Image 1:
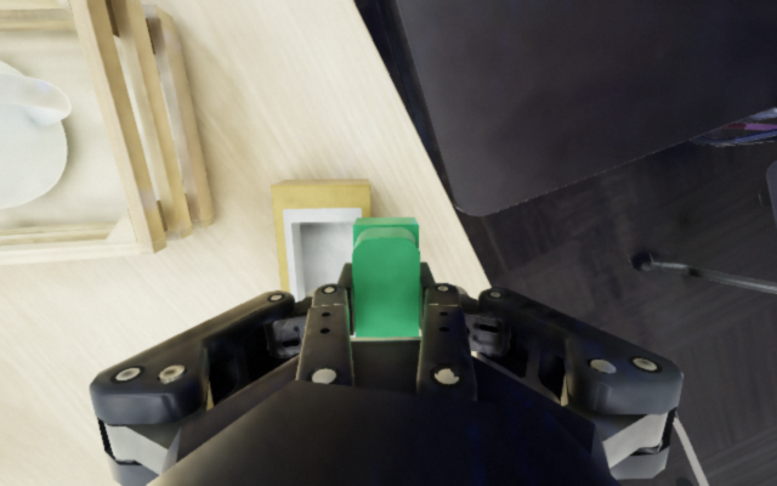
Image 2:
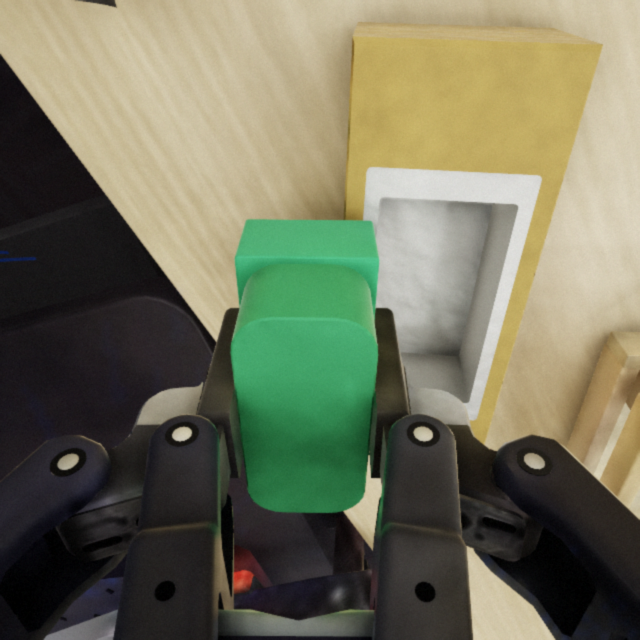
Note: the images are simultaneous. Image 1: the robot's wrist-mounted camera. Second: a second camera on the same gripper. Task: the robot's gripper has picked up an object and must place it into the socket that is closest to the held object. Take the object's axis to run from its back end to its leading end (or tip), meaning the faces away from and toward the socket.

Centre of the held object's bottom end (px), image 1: [386, 274]
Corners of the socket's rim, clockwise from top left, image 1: [290, 222], [354, 221], [358, 330], [300, 333]
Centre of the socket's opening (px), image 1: [326, 279]
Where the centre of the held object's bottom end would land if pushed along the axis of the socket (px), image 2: [311, 315]
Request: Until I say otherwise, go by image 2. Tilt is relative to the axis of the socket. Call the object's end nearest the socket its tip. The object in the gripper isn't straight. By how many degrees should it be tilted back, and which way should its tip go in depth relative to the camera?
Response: 1.6°, tip away from the camera
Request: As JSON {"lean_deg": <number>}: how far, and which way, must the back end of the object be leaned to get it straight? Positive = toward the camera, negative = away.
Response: {"lean_deg": 1.6}
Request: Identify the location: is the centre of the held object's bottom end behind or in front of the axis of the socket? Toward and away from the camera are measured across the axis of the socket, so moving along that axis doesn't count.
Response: Behind
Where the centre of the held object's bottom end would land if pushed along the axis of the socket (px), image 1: [385, 271]
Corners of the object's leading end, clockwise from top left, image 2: [244, 219], [373, 220], [359, 405], [260, 404]
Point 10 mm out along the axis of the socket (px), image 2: [433, 334]
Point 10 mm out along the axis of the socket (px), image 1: [324, 286]
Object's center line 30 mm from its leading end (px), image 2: [306, 401]
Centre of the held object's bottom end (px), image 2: [309, 324]
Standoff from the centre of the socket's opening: 4.4 mm
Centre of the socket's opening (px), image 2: [429, 312]
